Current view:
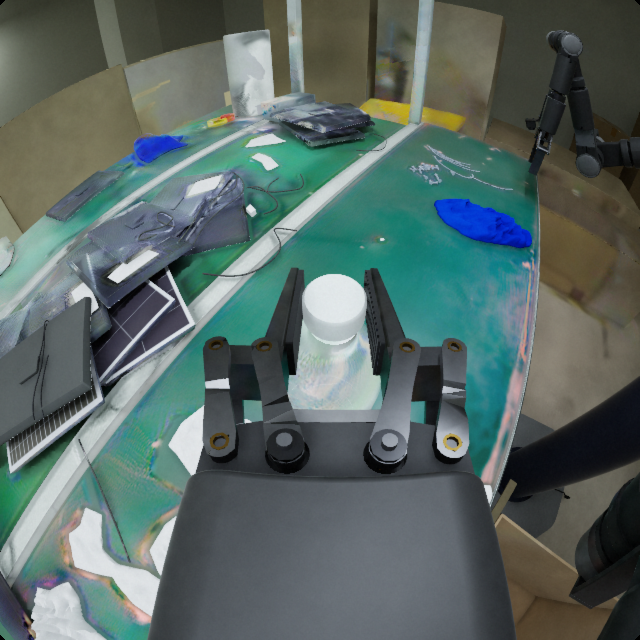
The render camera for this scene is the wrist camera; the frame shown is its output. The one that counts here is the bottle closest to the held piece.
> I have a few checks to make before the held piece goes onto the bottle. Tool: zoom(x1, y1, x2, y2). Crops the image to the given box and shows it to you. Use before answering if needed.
zoom(290, 270, 390, 370)
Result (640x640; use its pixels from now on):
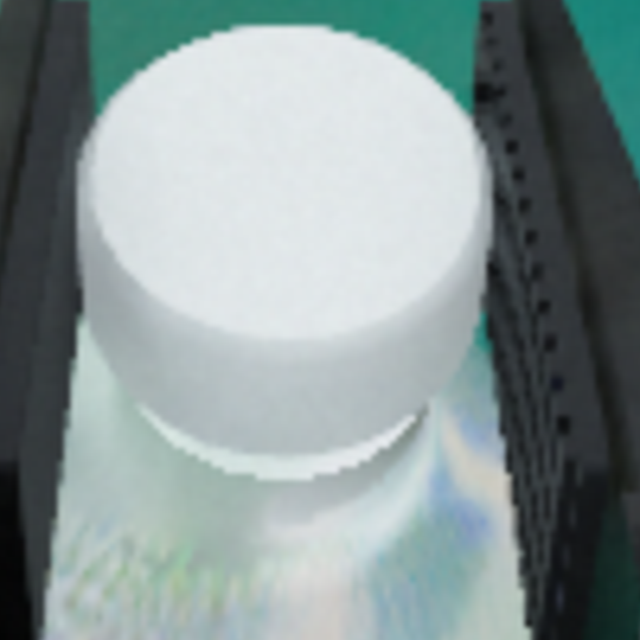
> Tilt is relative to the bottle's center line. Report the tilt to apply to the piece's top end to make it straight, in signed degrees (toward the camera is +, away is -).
-4°
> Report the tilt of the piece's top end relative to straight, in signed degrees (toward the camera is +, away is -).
+4°
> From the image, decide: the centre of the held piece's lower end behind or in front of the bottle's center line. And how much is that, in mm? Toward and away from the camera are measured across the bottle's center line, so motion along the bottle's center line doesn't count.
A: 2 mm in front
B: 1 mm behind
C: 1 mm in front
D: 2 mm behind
A
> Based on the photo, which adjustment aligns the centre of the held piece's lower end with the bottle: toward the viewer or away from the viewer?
away
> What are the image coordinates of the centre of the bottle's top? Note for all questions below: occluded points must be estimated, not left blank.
[280, 344]
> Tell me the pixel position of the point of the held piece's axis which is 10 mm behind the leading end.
[284, 221]
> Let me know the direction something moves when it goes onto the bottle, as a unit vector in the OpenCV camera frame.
[0.01, 0.59, 0.81]
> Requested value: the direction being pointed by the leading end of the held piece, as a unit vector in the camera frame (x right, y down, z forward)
[0.02, 0.53, 0.85]
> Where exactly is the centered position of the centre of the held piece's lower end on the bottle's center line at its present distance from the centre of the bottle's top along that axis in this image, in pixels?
[283, 266]
